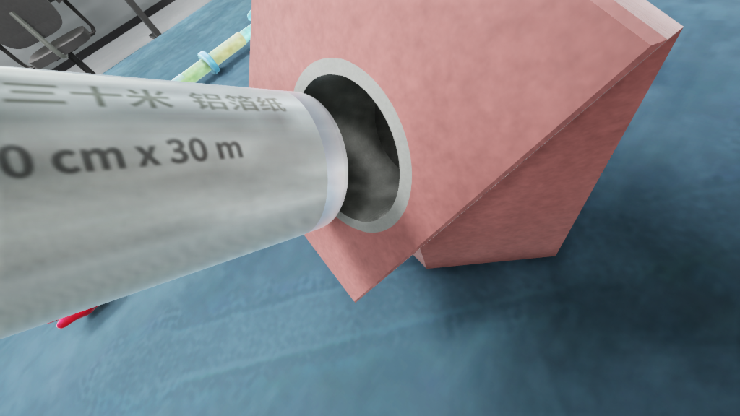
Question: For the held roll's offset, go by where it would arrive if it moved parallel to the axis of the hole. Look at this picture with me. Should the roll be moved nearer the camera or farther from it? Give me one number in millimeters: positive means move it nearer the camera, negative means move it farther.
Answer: +8.7 mm

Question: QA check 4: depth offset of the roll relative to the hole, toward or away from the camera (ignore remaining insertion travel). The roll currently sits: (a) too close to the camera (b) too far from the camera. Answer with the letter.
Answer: b

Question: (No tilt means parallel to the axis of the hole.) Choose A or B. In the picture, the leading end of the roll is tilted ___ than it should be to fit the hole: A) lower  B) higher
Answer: A

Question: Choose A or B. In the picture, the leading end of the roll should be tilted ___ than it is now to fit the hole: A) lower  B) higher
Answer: B

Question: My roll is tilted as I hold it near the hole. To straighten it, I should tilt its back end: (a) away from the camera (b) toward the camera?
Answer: a

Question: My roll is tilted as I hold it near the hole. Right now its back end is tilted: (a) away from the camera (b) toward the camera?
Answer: b
